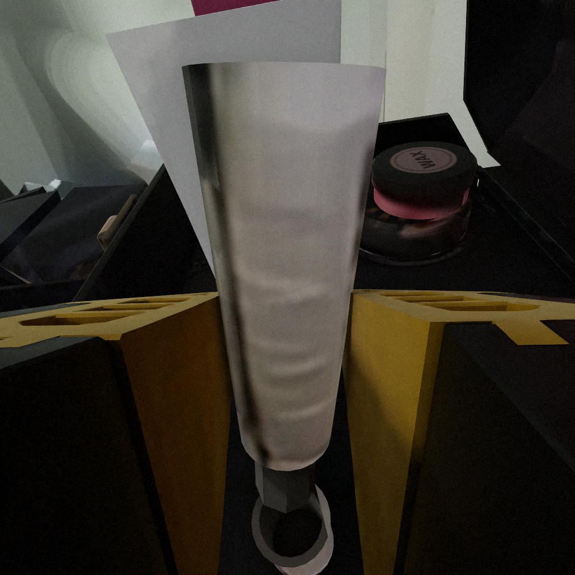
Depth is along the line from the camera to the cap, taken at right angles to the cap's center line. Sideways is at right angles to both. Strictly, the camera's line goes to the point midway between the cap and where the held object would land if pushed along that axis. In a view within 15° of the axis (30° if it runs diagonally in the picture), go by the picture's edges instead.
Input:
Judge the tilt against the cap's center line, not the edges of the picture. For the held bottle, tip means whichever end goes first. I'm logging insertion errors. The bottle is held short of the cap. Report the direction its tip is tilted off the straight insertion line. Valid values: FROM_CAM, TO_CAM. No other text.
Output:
TO_CAM
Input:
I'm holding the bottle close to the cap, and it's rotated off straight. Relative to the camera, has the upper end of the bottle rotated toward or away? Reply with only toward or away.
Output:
away
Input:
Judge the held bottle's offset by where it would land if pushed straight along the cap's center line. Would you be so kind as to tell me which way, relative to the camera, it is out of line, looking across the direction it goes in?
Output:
Away from the camera
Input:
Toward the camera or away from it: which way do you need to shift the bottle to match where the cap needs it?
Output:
Toward
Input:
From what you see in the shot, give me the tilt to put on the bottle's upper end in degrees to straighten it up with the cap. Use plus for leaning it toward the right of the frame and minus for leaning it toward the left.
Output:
-13°
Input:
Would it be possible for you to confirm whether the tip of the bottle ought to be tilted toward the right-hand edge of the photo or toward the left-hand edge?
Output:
It ought to be tilted toward the right-hand edge.
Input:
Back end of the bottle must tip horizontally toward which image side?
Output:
Left
